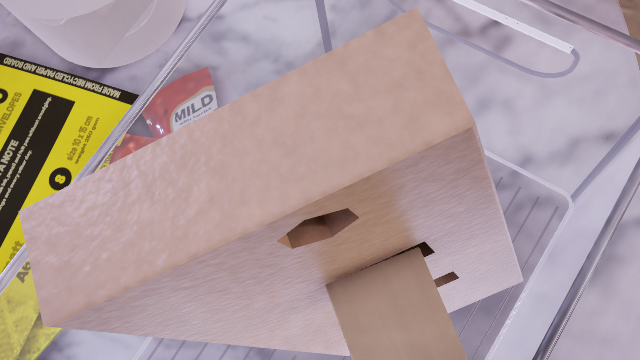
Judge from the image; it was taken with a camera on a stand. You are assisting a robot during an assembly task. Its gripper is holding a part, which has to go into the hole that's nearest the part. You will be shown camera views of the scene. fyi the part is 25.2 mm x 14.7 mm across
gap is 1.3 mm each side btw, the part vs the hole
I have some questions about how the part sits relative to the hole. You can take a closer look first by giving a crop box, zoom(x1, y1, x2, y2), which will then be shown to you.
zoom(250, 130, 480, 360)
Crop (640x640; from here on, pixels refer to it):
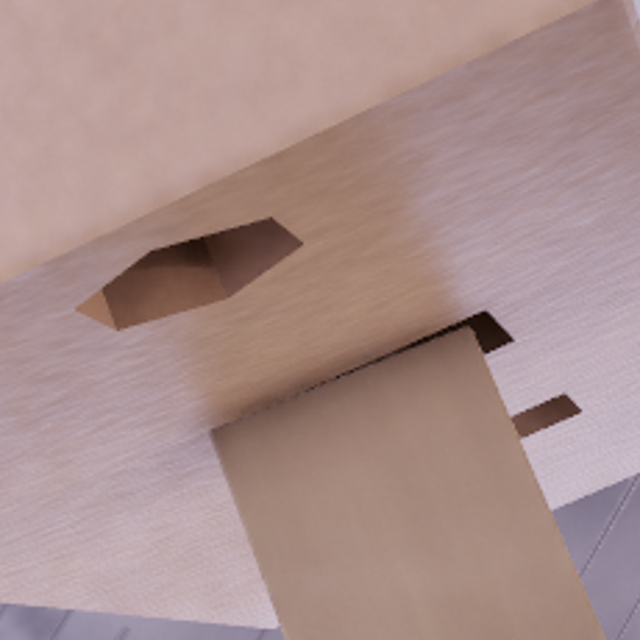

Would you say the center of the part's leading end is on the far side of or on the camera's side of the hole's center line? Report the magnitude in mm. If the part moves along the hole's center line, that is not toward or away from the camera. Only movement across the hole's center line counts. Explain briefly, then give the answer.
Leading end at (346, 393), hole at (366, 386)
Gap along the axis ≈ 0.9 mm
Pushed straight in, it lands at (342, 384)
Its miss has a component of 10.5 px towards the camera
Scale that way ≈ 2.35 px/mm
Offset = 10.5 / 2.35 = 4.5 mm
Answer: Camera's side, 4.5 mm

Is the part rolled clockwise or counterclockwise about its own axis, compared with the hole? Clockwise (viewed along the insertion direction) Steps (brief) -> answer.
Across its leading end, its midline runs from (219, 444) to (473, 342)
Matched to the hole, that would run from (224, 447) to (471, 338)
So it's rolled about 8° clockwise
Answer: Clockwise

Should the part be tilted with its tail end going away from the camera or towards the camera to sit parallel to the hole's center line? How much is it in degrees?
0°

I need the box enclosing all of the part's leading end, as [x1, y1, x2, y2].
[206, 323, 476, 457]

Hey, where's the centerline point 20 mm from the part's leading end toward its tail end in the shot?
(429, 600)

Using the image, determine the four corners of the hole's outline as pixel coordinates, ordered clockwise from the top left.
(208, 434), (485, 309), (515, 340), (259, 454)
